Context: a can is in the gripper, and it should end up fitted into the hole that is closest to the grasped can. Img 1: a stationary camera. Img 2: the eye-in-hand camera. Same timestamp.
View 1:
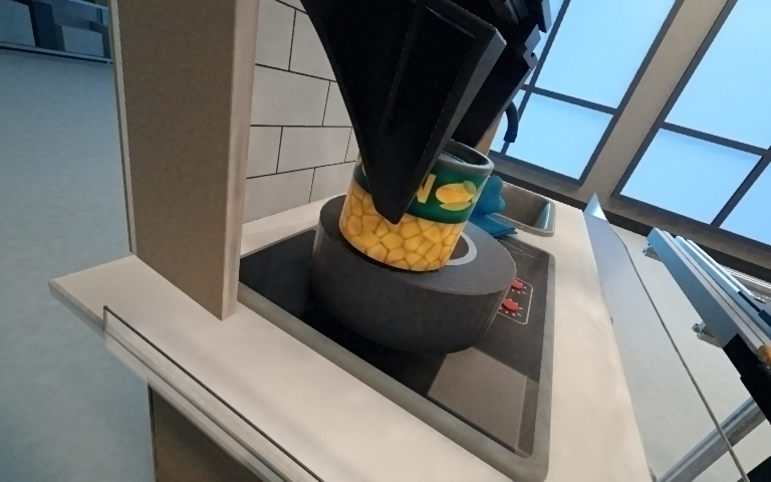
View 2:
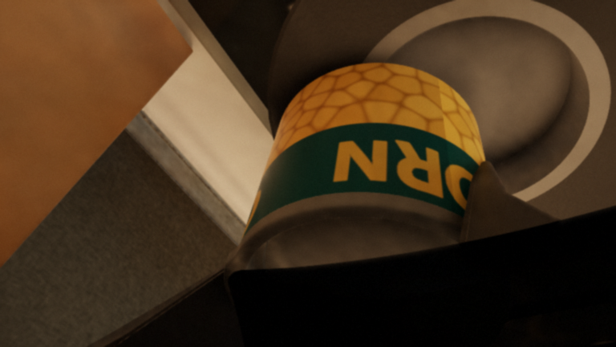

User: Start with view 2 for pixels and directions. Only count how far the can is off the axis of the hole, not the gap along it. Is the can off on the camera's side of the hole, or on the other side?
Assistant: the other side
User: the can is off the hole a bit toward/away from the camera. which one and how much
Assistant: away, 6 mm
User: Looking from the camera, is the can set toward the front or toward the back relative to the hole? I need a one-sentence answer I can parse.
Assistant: It is set toward the back.
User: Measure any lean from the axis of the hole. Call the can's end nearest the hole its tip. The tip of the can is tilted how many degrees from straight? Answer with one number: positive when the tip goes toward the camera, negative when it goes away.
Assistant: +3°
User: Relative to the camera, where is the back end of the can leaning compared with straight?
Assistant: Away from the camera
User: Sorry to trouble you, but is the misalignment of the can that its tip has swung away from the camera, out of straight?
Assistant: No
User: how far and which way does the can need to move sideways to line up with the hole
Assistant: 29 mm right
